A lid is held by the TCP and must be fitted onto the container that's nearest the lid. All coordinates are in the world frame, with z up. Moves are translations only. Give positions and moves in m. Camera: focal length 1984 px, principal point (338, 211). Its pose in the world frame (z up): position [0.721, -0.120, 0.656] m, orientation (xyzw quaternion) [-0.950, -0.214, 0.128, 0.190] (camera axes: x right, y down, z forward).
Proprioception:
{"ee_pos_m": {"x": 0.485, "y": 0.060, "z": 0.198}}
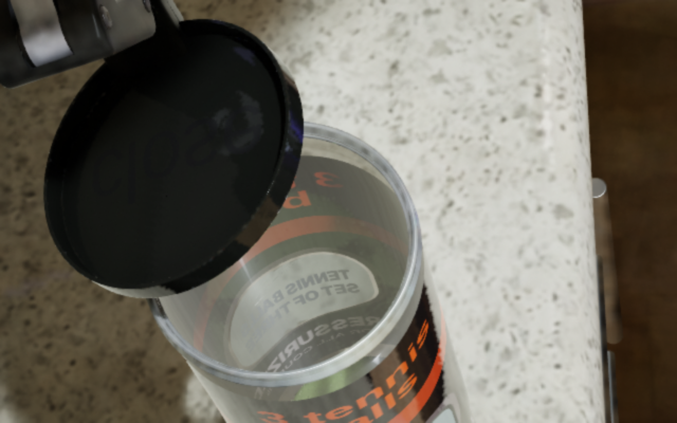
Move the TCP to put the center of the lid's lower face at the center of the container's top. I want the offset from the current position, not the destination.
{"x": 0.027, "y": -0.004, "z": -0.021}
